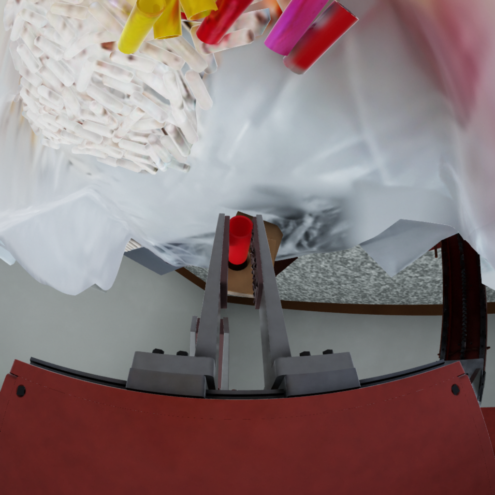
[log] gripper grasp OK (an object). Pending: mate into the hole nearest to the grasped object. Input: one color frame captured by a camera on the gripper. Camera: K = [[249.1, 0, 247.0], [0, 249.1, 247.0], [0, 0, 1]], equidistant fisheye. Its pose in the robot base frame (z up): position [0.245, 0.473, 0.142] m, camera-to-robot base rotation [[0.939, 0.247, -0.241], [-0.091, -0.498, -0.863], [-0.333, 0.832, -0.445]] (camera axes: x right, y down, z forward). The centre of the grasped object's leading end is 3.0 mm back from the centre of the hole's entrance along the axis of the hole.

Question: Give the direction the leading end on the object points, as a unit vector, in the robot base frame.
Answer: [-0.20, -0.98, -0.04]
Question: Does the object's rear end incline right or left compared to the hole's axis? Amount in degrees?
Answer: 0.0°
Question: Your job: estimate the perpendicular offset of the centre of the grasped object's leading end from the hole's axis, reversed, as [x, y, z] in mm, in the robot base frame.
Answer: [0.4, -0.3, 0.7]
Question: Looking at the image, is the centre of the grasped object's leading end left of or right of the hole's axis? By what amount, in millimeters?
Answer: Left, 0.1 mm
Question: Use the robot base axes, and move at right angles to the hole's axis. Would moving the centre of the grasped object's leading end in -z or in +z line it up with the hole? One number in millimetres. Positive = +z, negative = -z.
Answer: 0.7
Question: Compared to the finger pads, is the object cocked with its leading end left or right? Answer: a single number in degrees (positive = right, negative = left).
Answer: -0.7
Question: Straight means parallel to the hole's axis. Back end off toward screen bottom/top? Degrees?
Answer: Toward screen top, 10.3°
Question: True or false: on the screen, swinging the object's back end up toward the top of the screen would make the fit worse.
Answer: True
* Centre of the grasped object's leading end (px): (237, 255)
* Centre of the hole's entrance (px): (237, 257)
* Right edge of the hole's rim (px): (250, 257)
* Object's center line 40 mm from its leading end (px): (239, 230)
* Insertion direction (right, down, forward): [-0.08, 0.24, 0.97]
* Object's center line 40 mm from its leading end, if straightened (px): (239, 241)
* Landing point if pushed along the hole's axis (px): (236, 256)
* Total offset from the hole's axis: 0.9 mm
